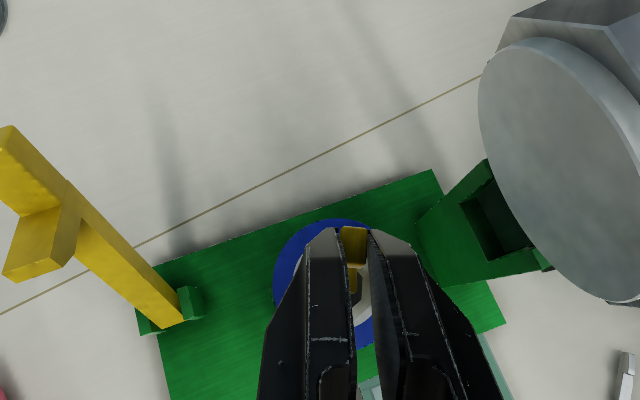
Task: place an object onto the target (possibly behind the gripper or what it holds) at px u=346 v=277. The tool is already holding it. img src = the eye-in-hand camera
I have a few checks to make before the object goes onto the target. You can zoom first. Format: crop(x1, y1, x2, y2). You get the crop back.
crop(310, 180, 430, 300)
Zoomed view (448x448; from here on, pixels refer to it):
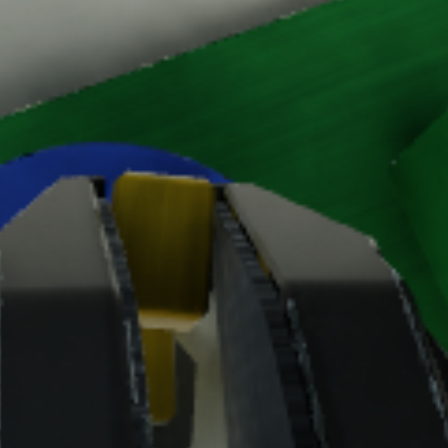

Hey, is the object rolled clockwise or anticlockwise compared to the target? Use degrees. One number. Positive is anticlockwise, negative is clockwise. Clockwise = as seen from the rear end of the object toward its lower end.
-6

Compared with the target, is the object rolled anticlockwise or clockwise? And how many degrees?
Clockwise, 6°

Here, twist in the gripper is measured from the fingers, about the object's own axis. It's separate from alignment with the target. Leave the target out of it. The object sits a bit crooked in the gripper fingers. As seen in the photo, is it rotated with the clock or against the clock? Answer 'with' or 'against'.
with

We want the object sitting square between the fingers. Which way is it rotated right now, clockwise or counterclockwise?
Right now it's rotated clockwise, by 7°.

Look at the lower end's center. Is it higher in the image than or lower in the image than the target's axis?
Higher

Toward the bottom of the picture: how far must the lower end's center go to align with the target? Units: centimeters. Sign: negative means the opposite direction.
+0.6

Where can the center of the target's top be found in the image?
(137, 365)

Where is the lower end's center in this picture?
(154, 260)

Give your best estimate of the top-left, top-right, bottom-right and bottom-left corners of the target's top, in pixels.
(97, 310), (175, 311), (178, 422), (97, 421)

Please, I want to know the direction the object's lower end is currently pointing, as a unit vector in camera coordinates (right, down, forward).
[0.01, 0.30, 0.95]

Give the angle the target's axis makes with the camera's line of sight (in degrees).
6°

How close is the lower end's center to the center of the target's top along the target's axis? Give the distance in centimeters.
Unclear when looking along the axis: probably 2.6 to 4.1 cm. A side view would help.

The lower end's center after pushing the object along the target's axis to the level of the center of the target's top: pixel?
(130, 310)

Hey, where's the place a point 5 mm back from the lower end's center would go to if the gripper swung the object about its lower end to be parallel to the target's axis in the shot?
(159, 250)
